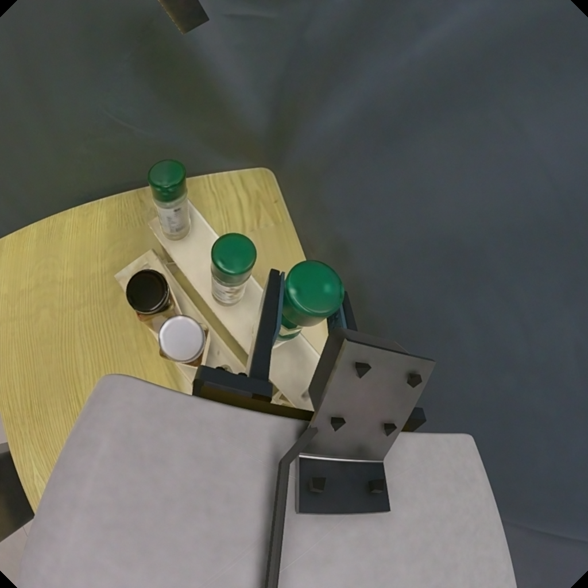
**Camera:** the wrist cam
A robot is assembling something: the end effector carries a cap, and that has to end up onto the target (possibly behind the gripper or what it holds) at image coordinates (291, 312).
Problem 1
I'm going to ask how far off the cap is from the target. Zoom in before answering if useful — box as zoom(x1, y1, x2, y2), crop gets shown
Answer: zoom(250, 270, 350, 370)
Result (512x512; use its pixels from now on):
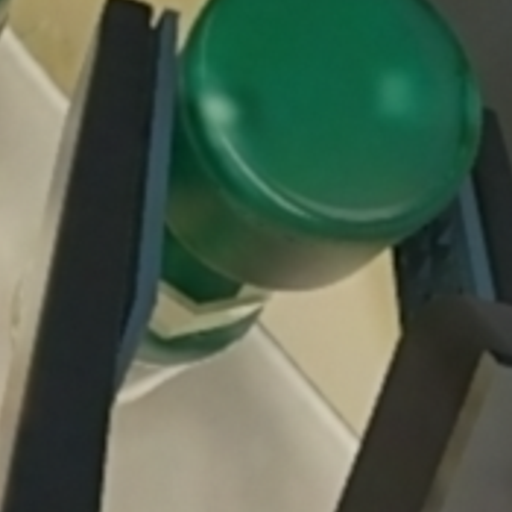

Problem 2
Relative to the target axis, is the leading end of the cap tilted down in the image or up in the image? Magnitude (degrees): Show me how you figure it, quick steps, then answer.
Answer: Leading end at [276, 159]
20 mm back along its center line: [333, 94]
If it were straight, that would be at [330, 109]
The difference has a component of 15.8 px up in the image
At about 8.55 px/mm, that's 15.8 / 8.55 = 1.8 mm
Its back end leans asin(1.8 / 20) = 5° that way, so its leading end points down in the image
So: Down, 5°

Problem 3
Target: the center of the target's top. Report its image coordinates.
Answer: [211, 218]

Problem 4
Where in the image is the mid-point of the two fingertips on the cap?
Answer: [282, 114]

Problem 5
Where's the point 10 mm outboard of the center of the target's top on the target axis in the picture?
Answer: [230, 201]

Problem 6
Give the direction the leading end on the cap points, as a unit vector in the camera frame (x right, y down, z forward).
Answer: [-0.29, 0.38, 0.88]

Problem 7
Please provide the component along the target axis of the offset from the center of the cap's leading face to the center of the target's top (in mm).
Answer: 31.0 mm

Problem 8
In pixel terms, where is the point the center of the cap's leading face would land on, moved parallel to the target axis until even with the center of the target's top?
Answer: [211, 218]
